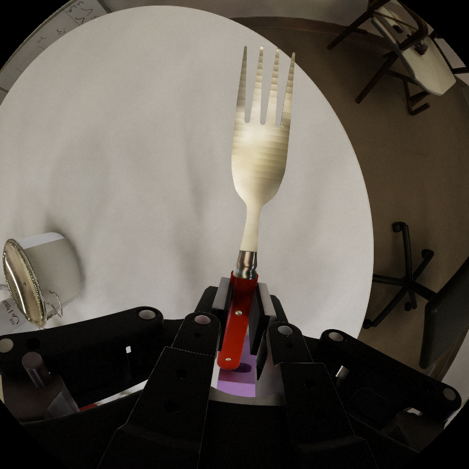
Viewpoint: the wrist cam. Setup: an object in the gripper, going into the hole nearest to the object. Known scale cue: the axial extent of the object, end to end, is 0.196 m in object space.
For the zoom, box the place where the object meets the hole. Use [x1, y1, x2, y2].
[170, 280, 270, 380]
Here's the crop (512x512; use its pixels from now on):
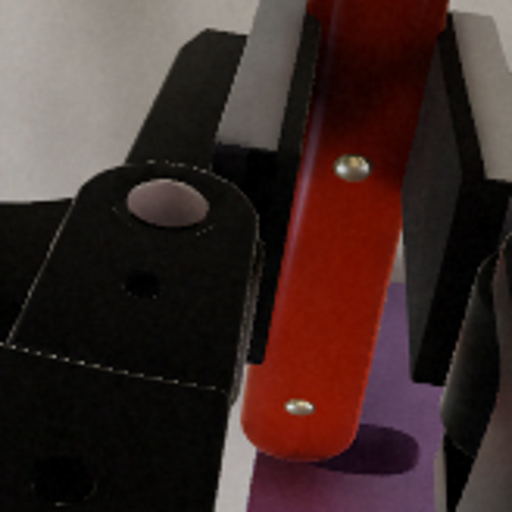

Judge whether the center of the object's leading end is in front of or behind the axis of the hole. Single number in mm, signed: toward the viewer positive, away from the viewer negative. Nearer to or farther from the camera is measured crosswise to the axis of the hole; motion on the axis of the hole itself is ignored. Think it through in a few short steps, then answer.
Leading end at (293, 449), hole at (357, 448)
Gap along the axis ≈ 0.5 mm
Pushed straight in, it lands at (293, 451)
Its miss has a component of 14.2 px toward the viewer
Scale that way ≈ 4.52 px/mm
Offset = 14.2 / 4.52 = 3.1 mm
Answer: 3.1

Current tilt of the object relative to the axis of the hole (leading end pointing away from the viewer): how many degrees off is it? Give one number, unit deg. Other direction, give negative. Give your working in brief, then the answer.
Leading end at (293, 449)
50 mm back along its center line: (326, 244)
If it were straight, that would be at (335, 198)
The difference has a component of 42.0 px toward the viewer
At about 4.56 px/mm, that's 42.0 / 4.56 = 9.2 mm
Its back end leans asin(9.2 / 50) = 11° that way, so its leading end points away from the viewer
Answer: 11
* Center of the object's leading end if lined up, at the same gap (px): (358, 446)
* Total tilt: 11°
